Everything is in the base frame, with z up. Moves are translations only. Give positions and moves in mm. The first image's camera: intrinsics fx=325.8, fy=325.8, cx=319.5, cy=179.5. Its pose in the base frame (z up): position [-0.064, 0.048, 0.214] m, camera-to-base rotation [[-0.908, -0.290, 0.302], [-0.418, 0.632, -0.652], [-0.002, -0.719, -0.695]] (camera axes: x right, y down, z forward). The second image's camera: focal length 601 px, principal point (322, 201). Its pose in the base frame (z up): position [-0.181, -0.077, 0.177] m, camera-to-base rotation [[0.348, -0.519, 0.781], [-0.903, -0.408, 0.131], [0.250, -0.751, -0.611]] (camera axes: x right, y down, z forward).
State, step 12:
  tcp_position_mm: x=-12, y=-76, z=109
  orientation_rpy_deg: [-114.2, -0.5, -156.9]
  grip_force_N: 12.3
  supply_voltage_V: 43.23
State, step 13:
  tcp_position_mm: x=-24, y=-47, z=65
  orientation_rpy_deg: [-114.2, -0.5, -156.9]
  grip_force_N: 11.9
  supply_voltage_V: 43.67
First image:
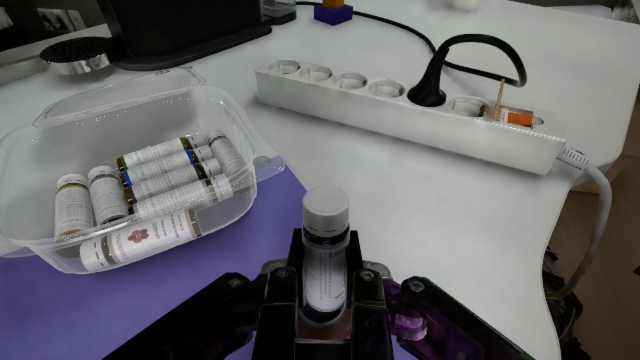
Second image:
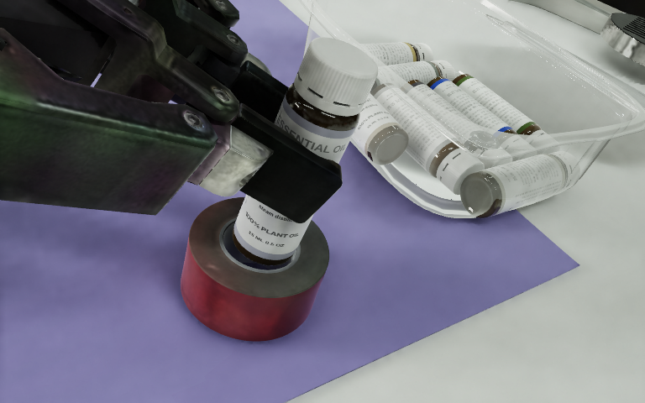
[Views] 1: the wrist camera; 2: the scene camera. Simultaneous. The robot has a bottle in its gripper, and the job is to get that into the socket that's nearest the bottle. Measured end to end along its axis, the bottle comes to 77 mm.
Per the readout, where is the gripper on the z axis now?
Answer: 65
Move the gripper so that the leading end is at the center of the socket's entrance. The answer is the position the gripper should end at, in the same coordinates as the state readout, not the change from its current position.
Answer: x=-22, y=-45, z=63
